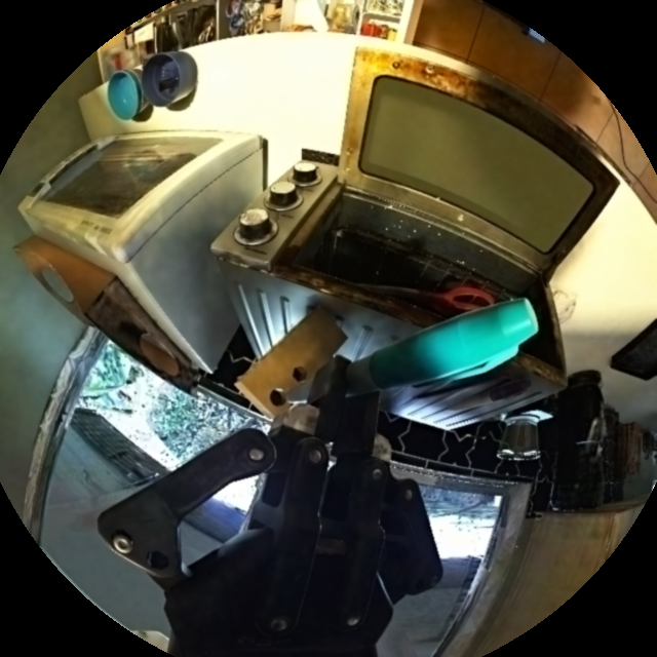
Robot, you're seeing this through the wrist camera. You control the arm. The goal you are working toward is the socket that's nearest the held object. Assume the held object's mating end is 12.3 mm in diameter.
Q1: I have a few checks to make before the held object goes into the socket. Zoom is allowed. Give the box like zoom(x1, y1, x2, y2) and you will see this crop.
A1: zoom(240, 350, 350, 460)
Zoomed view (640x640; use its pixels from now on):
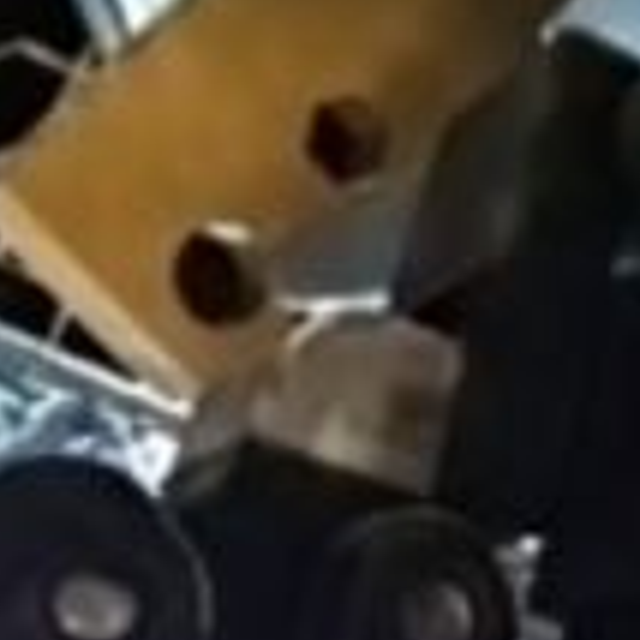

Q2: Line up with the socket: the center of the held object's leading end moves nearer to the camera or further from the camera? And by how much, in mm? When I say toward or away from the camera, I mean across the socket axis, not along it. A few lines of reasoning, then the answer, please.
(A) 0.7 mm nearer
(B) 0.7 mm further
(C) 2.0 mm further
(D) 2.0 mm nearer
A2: Leading end at (297, 271), socket at (222, 276)
Gap along the axis ≈ 21.7 mm
Pushed straight in, it lands at (237, 276)
Its miss has a component of 14.3 px further from the camera
Scale that way ≈ 7.03 px/mm
Offset = 14.3 / 7.03 = 2.0 mm
=> D

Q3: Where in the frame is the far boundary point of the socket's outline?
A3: (271, 272)

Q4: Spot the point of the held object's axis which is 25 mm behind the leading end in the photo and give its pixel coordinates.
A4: (379, 250)

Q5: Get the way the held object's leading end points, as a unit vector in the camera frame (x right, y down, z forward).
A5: [-0.48, 0.33, 0.81]

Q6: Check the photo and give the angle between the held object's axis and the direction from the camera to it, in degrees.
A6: 21°
